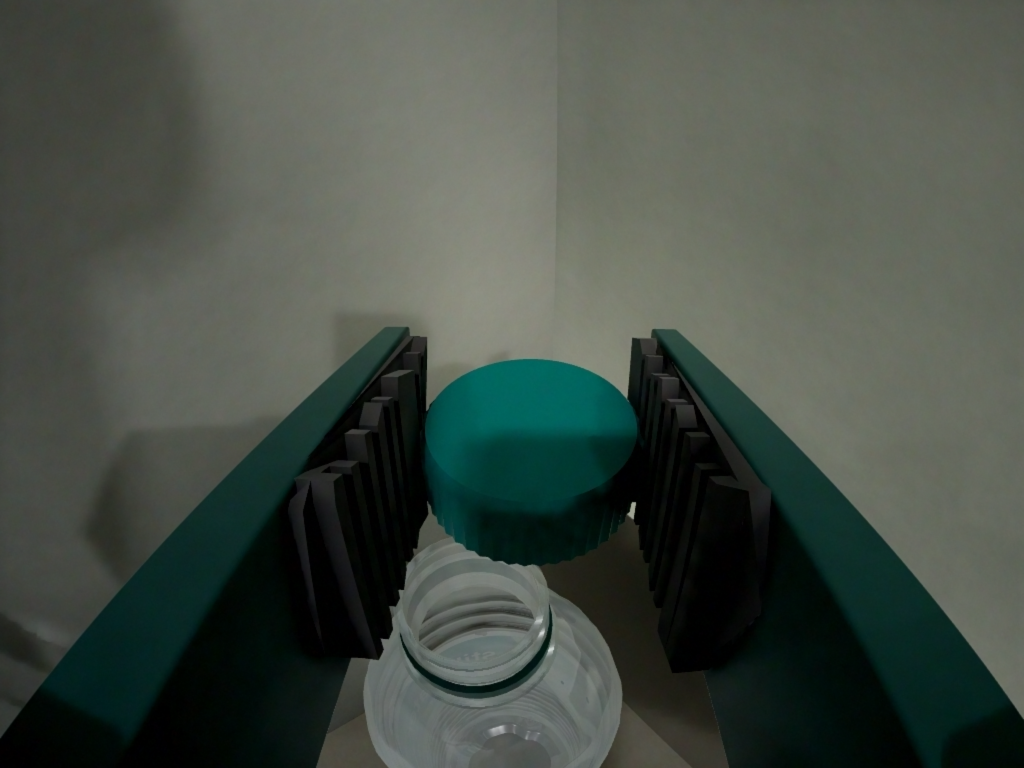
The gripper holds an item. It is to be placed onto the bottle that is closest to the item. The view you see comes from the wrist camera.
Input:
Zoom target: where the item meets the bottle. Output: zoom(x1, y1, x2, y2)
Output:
zoom(240, 340, 630, 730)
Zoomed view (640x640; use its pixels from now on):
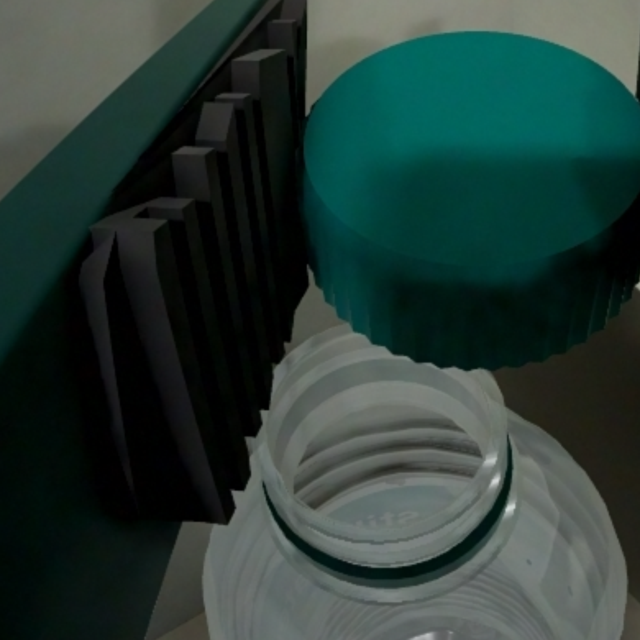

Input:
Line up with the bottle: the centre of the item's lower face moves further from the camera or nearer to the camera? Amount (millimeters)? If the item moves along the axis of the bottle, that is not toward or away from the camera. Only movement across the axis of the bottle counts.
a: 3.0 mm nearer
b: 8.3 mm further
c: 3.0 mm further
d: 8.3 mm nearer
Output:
d

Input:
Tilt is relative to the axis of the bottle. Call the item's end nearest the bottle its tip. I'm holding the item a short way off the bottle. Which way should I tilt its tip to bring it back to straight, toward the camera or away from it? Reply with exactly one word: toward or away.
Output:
away

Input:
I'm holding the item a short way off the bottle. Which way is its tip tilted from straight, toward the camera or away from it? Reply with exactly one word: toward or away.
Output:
toward

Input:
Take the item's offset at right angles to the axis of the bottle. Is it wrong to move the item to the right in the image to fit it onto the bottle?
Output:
Yes

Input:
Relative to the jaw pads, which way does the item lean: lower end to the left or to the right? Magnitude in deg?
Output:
0°

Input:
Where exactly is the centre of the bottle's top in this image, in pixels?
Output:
(377, 420)

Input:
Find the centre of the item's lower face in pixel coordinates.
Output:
(476, 226)

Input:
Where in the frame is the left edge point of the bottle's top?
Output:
(247, 426)

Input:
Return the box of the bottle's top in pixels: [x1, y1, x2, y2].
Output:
[250, 315, 506, 542]

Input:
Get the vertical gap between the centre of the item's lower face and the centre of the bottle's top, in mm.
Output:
21.9

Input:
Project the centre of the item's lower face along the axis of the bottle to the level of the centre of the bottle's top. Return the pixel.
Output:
(476, 347)

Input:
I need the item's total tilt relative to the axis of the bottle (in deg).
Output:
3
